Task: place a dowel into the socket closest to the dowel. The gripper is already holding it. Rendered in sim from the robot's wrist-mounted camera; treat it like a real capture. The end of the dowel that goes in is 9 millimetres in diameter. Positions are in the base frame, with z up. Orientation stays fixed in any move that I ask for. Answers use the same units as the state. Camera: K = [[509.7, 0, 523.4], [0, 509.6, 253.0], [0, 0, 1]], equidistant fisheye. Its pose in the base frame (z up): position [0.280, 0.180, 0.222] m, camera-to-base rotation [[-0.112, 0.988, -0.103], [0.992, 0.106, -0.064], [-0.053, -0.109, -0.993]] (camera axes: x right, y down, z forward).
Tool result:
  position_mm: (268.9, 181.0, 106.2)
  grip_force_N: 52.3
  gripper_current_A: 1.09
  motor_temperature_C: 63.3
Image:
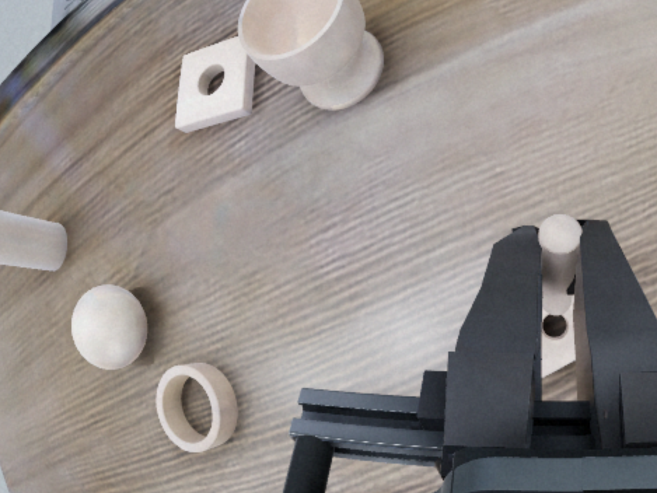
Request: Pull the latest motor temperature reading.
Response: 63.3 C
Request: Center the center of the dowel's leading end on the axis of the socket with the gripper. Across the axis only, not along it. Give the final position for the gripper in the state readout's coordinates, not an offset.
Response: (277.5, 181.8, 106.2)
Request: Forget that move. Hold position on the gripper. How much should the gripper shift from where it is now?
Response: (0.0, 0.0, 0.0)
